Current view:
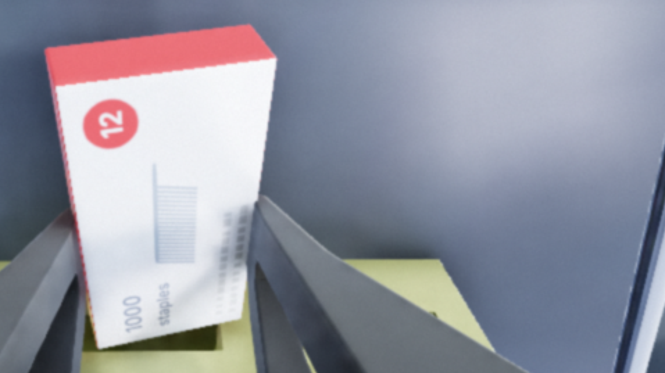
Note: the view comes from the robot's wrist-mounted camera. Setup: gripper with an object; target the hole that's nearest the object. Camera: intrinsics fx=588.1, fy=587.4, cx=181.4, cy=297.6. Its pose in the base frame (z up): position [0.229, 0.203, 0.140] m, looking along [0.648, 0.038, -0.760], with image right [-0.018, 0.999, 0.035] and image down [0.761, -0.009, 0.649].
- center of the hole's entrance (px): (147, 331)
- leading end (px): (164, 314)
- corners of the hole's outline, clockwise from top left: (76, 314), (218, 313), (223, 350), (70, 352)
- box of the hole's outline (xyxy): [70, 313, 223, 352]
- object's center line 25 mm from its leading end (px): (163, 241)
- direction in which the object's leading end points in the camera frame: [-0.01, 0.66, 0.75]
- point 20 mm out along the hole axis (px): (145, 268)
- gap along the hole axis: 3.6 mm
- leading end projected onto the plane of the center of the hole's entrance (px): (164, 325)

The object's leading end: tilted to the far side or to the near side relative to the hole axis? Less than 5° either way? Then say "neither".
far side

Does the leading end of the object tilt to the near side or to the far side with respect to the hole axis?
far side

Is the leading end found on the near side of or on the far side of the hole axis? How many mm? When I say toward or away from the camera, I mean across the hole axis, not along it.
2.3 mm to the far side

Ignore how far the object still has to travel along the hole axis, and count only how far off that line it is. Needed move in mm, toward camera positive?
2.3 mm

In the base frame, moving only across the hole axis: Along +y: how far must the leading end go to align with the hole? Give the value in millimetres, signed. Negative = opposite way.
-4.3

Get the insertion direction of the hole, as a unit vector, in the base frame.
[1.00, 0.00, 0.00]

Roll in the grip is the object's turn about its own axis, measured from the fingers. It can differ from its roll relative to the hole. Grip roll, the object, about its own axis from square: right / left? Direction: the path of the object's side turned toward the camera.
right

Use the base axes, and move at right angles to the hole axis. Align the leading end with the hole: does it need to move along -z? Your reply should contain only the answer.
no

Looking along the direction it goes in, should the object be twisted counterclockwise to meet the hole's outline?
No.

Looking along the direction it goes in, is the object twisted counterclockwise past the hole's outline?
Yes.

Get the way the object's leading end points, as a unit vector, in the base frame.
[0.99, 0.01, -0.15]

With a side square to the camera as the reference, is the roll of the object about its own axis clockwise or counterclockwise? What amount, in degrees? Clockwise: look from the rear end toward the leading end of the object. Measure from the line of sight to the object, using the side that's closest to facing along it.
14° counterclockwise

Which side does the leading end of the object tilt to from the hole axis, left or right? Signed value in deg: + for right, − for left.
1
